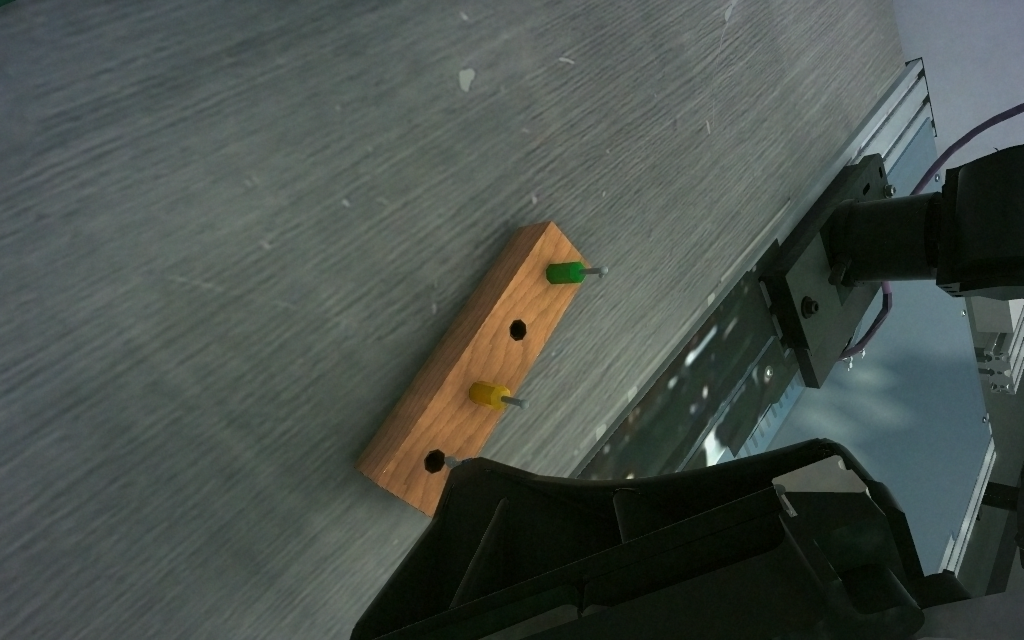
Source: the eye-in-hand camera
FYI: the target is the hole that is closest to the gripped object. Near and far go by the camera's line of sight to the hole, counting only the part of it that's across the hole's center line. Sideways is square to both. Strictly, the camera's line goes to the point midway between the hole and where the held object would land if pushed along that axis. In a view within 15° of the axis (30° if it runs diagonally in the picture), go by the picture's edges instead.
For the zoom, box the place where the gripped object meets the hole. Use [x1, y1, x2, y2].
[410, 420, 510, 520]
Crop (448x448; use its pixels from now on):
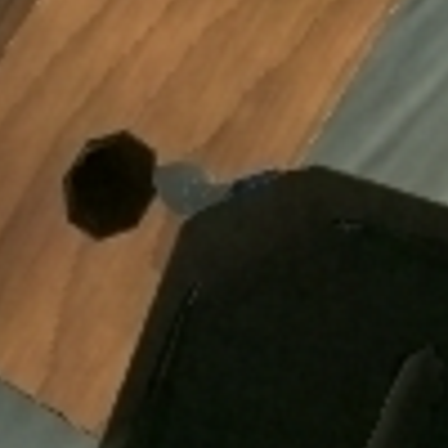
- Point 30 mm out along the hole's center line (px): (294, 281)
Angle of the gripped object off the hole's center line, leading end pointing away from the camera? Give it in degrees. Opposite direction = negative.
+1
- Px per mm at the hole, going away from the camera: 9.8
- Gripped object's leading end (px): (160, 174)
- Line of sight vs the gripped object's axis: 32°
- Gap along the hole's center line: 0.54 cm
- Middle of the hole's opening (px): (111, 185)
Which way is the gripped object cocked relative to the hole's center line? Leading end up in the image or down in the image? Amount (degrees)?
Up, 1°
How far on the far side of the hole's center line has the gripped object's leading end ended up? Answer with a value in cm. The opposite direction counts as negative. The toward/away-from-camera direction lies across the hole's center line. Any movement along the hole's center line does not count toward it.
+0.05
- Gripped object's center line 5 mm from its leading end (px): (187, 189)
